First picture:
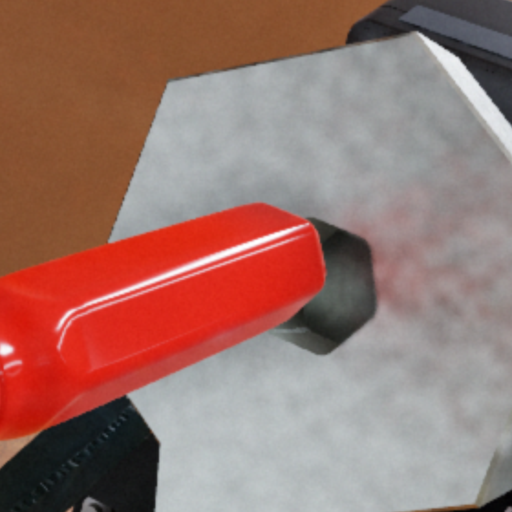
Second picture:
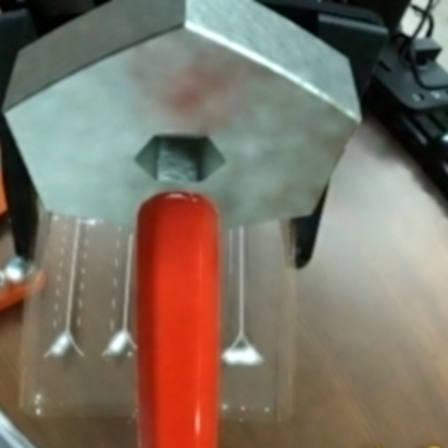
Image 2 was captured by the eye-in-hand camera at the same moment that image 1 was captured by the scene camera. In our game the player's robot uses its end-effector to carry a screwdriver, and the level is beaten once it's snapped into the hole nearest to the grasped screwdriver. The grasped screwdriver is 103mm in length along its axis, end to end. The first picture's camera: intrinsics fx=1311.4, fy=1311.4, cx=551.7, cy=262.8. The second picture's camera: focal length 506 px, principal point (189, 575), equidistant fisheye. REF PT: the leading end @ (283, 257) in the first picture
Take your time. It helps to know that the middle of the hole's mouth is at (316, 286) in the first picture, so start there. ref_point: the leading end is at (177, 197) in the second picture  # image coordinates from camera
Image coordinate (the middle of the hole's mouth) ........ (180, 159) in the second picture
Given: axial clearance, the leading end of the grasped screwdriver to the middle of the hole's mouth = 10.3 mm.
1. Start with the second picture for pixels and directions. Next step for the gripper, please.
Swing the screwdriver's back end 13° to the near side, pivoting on its leading end. Move the screwdriver 2.8 mm to the far side. Then slide it straight in.

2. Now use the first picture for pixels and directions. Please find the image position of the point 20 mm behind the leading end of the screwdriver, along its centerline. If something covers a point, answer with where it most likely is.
(169, 299)

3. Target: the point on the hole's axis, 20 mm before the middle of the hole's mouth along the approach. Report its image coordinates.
(228, 282)

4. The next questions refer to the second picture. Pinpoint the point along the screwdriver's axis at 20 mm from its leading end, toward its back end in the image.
(177, 322)

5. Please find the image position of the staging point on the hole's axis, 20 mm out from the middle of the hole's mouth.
(177, 259)

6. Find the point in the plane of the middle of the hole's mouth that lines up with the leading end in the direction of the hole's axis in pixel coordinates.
(179, 148)

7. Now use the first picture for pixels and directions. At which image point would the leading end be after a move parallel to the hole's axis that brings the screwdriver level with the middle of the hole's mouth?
(324, 261)
